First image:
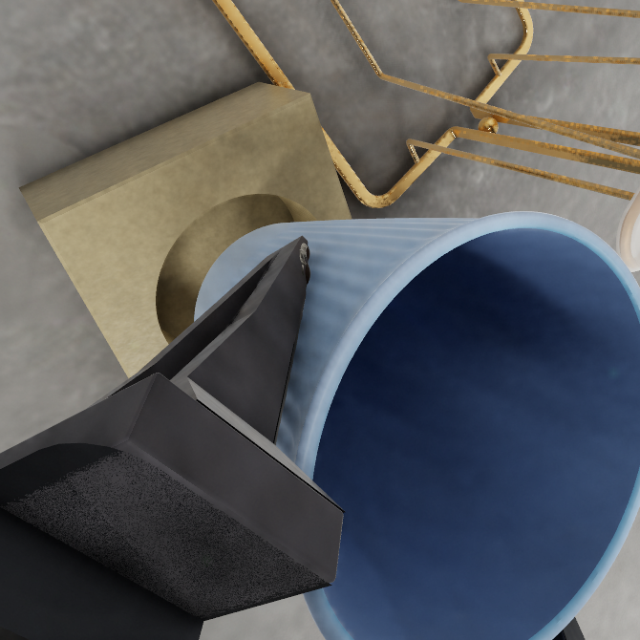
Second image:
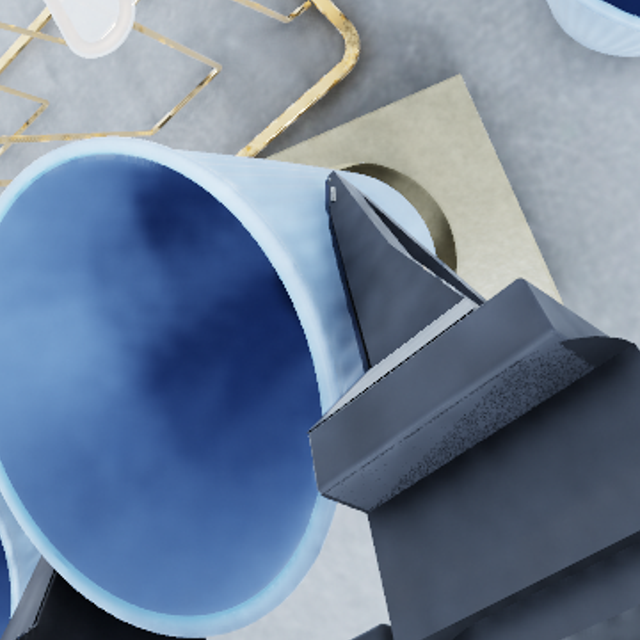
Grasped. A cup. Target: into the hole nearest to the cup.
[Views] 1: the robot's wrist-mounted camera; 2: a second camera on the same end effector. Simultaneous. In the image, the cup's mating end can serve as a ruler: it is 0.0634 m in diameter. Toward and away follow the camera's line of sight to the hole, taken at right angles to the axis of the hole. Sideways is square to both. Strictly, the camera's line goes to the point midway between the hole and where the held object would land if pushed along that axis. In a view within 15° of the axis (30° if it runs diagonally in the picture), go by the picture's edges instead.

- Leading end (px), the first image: [281, 310]
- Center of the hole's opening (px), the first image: [251, 284]
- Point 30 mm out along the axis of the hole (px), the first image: [291, 318]
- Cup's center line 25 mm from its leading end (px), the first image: [315, 330]
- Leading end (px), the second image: [348, 261]
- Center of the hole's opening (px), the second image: [359, 255]
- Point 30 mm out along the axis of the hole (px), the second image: [338, 268]
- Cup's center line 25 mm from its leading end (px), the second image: [315, 278]
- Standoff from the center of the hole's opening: 21 mm
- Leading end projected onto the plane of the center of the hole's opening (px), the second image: [362, 252]
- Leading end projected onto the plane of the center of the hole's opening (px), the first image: [254, 287]
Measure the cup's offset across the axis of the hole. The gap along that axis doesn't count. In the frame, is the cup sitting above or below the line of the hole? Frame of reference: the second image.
Above
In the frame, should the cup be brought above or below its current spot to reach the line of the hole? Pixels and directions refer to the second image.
Below
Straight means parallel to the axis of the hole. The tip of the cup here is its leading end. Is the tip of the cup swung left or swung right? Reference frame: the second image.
It's swung right.
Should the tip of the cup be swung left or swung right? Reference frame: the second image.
It should be swung left.
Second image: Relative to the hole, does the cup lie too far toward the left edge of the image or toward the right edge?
It lies too far toward the right edge.
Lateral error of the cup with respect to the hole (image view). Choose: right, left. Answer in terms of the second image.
Right
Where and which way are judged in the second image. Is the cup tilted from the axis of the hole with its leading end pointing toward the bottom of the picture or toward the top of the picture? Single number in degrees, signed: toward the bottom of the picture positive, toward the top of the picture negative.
-4
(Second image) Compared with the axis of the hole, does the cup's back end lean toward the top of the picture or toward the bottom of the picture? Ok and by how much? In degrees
4° down
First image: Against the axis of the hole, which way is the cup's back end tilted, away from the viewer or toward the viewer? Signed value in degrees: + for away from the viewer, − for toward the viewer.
-9
